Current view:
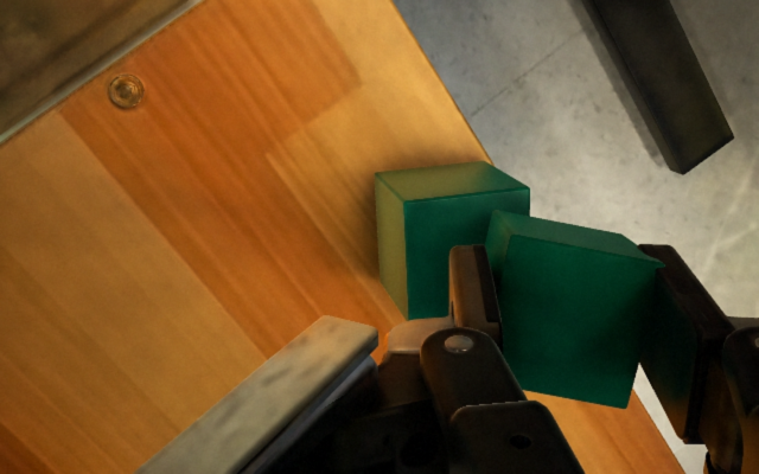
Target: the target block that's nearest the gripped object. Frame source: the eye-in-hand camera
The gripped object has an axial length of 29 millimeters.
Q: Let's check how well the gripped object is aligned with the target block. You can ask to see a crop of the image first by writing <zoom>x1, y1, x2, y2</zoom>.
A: <zoom>309, 24, 759, 474</zoom>
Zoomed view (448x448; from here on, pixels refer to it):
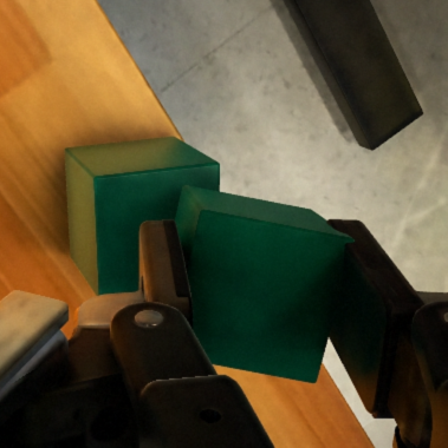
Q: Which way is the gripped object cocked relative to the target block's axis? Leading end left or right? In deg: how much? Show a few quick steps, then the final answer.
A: Leading end at (232, 260)
20 mm back along its center line: (250, 285)
If it were straight, that would be at (274, 295)
The difference has a component of 23.4 px left
At about 4.69 px/mm, that's 23.4 / 4.69 = 5.0 mm
Its back end leans asin(5.0 / 20) = 14° that way, so its leading end points right
Answer: right, 14°
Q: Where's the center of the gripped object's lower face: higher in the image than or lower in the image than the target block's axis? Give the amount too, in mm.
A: lower, 4.9 mm
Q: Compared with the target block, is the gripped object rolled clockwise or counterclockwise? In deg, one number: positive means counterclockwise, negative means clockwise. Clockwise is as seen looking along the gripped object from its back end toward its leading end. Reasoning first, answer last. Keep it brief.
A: Across its leading end, its midline runs from (217, 321) to (247, 196)
Matched to the target block, that would run from (234, 322) to (230, 195)
So it's rolled about 15° clockwise
Answer: -15
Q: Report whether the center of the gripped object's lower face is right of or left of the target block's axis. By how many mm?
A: right, 14.4 mm
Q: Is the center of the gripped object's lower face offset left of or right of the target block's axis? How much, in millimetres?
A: right, 14.4 mm
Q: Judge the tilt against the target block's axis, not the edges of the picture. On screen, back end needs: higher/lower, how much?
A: Lower, 7°
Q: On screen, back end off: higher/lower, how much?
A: Higher, 7°
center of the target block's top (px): (159, 233)
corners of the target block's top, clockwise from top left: (93, 176), (221, 161), (220, 285), (99, 303)
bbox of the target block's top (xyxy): [93, 161, 221, 303]
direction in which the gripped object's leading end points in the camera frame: [0.02, -0.19, 0.98]
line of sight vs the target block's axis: 27°
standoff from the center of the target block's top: 7.6 mm
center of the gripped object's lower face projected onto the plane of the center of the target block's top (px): (218, 248)
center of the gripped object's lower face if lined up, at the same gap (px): (171, 244)
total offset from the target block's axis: 15.2 mm
